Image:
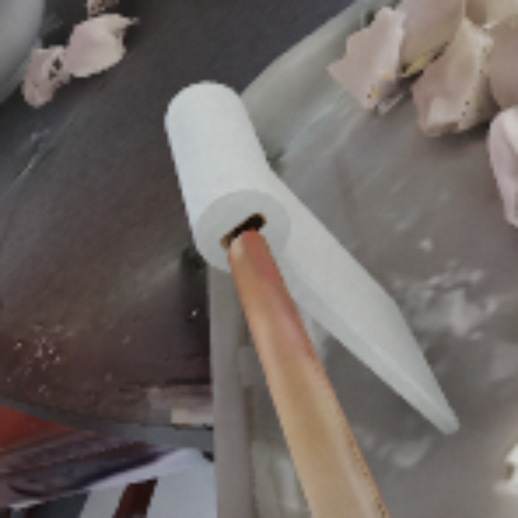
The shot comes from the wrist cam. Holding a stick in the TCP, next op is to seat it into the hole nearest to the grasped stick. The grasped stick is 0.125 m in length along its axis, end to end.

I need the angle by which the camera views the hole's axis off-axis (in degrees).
31.1
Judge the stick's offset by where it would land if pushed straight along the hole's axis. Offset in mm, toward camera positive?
3.4 mm
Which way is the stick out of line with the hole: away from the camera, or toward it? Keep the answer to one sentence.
It is out of line toward the camera.
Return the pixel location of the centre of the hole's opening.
(243, 232)
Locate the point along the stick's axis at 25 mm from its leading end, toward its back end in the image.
(275, 325)
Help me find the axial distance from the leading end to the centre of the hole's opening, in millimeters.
8.1
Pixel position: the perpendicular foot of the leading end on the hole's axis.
(251, 255)
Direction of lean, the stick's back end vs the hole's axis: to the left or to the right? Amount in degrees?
1.4° right
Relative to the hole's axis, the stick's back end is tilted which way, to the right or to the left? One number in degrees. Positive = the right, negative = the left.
+1.4
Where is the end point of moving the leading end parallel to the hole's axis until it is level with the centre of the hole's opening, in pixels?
(235, 216)
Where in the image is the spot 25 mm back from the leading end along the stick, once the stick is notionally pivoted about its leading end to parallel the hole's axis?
(271, 325)
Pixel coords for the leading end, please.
(242, 240)
